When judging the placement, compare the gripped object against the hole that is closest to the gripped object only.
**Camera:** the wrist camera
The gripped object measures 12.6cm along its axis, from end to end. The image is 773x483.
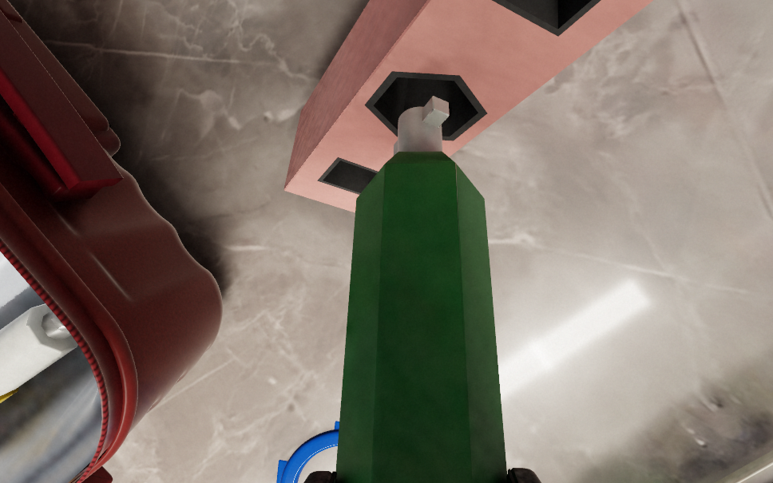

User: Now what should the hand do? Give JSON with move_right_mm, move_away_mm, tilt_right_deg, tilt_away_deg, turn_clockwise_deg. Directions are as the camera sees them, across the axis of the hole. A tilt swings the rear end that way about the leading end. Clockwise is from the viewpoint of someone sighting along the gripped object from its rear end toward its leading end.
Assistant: {"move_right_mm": 1.2, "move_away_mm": 10.5, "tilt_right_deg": -5, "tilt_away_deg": 9, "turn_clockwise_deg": 0}

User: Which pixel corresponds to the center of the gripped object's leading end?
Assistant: (419, 121)

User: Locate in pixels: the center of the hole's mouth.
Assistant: (425, 109)

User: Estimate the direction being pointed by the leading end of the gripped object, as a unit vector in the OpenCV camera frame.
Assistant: [0.02, -0.85, 0.52]

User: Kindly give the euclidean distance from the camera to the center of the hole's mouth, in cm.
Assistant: 16.3 cm

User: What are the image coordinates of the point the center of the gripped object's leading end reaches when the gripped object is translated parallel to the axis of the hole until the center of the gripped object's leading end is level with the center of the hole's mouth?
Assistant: (423, 86)

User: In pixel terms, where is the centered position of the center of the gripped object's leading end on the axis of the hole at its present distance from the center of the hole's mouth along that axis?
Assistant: (421, 142)

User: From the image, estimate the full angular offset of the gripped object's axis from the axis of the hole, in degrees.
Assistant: 11°

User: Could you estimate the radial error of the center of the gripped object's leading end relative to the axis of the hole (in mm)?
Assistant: 10.6 mm
